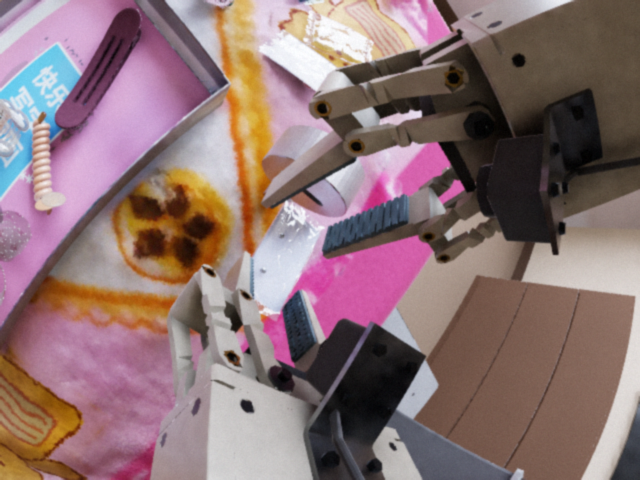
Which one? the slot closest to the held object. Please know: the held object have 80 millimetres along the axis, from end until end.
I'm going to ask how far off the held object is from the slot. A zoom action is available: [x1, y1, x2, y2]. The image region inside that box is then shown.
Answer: [210, 150, 420, 360]
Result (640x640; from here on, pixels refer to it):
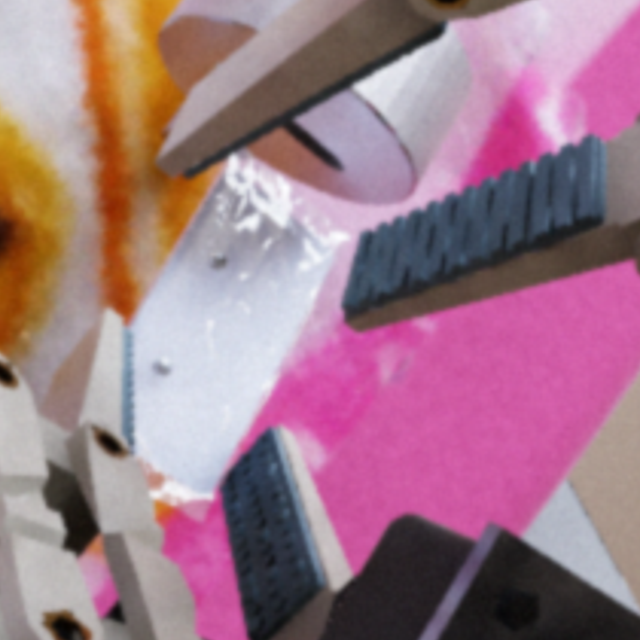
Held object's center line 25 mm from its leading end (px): (248, 273)
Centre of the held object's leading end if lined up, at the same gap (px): (267, 139)
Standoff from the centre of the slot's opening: 5.9 mm
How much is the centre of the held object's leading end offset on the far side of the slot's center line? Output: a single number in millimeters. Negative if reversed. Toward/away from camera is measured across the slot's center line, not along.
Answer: 19.1
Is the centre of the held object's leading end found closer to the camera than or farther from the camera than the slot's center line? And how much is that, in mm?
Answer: 19.1 mm farther
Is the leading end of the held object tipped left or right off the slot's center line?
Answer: Left
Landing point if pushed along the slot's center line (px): (308, 170)
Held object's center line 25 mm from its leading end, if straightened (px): (241, 275)
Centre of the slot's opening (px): (281, 118)
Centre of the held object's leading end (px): (296, 189)
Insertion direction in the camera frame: [0.50, -0.83, 0.25]
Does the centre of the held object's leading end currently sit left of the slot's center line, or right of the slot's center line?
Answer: Right
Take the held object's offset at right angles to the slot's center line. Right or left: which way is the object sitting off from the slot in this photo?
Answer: right
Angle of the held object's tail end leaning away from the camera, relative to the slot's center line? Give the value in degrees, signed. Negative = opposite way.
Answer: -10
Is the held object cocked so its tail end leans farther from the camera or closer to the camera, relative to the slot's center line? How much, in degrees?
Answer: 10° closer
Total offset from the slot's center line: 22.5 mm
